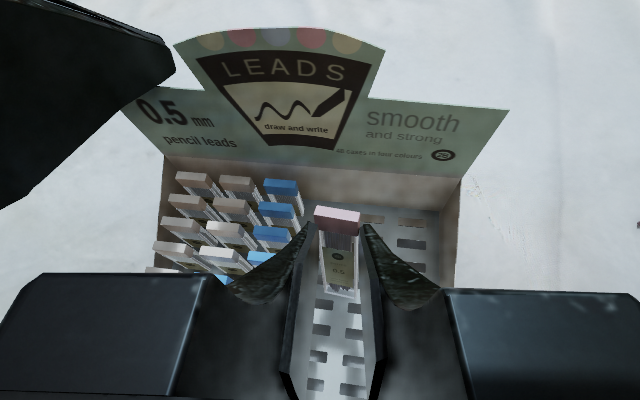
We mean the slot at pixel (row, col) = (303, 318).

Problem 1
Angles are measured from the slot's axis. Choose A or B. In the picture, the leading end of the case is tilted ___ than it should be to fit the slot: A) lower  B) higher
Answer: A

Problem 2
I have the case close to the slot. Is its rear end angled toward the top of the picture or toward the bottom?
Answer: Top

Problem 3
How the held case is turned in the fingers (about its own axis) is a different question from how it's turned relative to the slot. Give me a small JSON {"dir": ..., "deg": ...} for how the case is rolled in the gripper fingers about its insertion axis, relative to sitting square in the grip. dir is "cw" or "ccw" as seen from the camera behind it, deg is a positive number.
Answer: {"dir": "cw", "deg": 12}

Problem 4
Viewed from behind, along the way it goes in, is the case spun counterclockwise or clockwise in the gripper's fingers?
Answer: clockwise

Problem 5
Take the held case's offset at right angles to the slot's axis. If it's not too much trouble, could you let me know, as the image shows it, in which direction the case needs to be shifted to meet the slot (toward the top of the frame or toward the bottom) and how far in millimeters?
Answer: Toward the bottom of the frame, 4 mm

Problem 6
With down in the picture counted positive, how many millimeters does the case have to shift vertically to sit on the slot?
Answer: 4 mm

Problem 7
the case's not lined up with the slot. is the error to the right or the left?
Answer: to the right

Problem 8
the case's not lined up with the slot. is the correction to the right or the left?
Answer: to the left

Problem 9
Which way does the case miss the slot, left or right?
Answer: right

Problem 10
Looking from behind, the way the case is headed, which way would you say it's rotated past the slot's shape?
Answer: Clockwise.
